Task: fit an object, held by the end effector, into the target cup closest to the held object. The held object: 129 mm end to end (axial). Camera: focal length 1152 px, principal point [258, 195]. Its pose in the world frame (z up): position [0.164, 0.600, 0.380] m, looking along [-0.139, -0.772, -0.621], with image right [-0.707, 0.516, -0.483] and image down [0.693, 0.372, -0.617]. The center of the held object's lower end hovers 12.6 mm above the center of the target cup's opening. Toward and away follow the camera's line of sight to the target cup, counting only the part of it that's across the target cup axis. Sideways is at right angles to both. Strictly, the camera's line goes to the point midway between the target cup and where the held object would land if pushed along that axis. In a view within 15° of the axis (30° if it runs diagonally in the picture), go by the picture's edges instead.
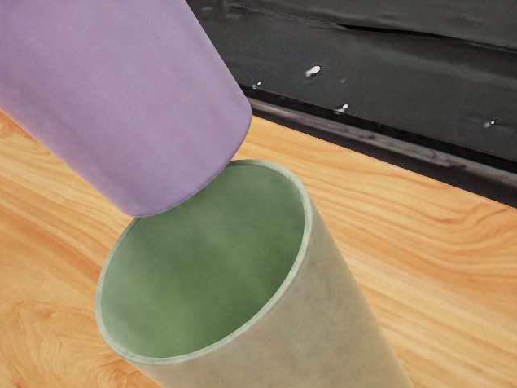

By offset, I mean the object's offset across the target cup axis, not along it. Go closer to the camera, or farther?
Closer.
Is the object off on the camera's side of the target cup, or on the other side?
the other side
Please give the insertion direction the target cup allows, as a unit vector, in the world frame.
[0.00, 0.00, -1.00]
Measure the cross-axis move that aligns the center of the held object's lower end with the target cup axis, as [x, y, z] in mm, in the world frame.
[22.5, 30.1, 0.0]
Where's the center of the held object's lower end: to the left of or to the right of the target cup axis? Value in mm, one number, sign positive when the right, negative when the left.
+18.9
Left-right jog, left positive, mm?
18.9 mm
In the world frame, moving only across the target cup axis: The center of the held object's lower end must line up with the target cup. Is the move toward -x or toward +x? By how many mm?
+x, 22.5 mm
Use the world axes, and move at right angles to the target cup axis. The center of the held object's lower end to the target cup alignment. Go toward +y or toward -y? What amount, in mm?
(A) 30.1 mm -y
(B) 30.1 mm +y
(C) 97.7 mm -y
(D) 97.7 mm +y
B
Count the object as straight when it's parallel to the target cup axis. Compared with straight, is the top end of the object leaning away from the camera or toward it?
Away
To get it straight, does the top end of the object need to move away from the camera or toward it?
Toward
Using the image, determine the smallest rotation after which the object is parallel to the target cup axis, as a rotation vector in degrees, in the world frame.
[-10, 0, 0]
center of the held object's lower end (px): [186, 157]
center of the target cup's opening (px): [199, 255]
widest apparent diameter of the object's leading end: 166 px
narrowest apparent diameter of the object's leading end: 69 px
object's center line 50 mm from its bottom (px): [98, 57]
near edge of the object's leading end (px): [210, 184]
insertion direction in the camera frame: [0.48, 0.62, 0.62]
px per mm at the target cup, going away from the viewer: 1.8
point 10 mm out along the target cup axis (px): [184, 238]
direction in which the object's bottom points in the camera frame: [0.57, 0.67, 0.47]
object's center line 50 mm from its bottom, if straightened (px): [108, 62]
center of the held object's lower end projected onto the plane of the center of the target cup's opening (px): [203, 179]
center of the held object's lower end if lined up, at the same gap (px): [180, 234]
